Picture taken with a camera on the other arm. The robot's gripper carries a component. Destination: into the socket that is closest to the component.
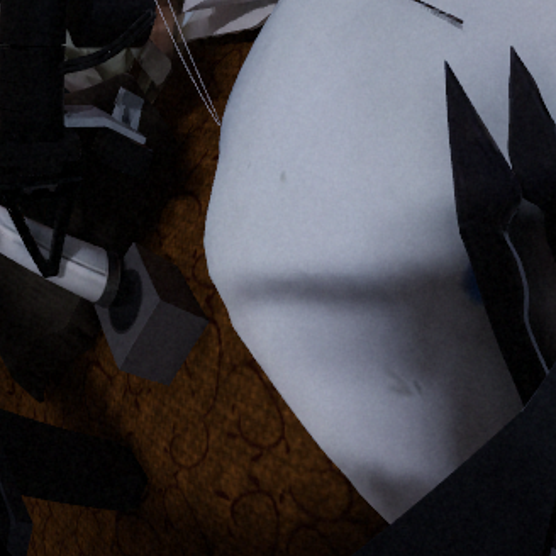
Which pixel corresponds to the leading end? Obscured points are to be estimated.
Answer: (108, 279)
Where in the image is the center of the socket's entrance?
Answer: (125, 300)
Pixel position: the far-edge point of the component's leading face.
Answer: (98, 274)
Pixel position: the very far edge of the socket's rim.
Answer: (112, 294)
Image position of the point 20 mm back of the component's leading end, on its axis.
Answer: (88, 271)
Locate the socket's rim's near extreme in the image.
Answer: (139, 307)
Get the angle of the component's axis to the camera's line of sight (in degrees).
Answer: 65
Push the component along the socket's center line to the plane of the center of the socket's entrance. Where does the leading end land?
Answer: (113, 282)
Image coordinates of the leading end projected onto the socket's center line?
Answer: (120, 298)
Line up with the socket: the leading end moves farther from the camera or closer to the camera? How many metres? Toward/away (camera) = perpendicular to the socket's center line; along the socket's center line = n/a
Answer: Can't tell exactly from this view: somewhere between 0.0360 m closer and 0.0250 m closer. I'd look again from closer, or from another side.
